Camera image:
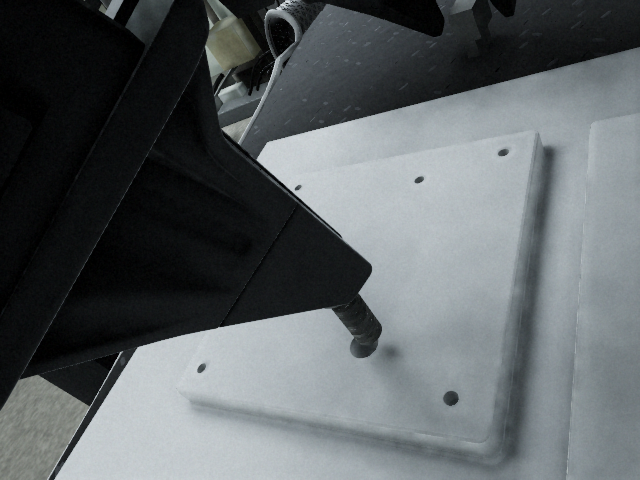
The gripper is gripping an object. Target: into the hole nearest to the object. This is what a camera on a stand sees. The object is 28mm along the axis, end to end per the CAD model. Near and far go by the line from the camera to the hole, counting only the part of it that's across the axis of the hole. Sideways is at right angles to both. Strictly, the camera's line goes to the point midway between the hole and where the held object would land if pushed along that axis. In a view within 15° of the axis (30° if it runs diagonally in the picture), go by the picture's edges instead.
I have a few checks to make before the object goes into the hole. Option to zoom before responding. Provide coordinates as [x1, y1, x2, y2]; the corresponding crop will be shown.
[320, 280, 430, 390]
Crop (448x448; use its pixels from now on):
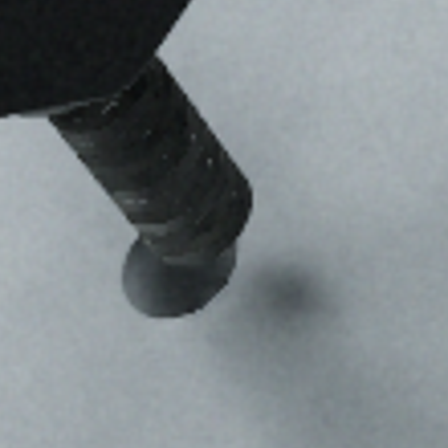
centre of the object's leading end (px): (201, 216)
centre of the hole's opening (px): (178, 261)
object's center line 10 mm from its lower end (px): (137, 132)
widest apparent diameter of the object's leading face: 119 px
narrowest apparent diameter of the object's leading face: 89 px
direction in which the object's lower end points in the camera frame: [0.48, 0.66, 0.58]
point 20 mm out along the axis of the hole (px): (46, 98)
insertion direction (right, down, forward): [0.49, 0.65, 0.58]
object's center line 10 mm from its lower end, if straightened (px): (135, 133)
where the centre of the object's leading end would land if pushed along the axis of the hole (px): (234, 259)
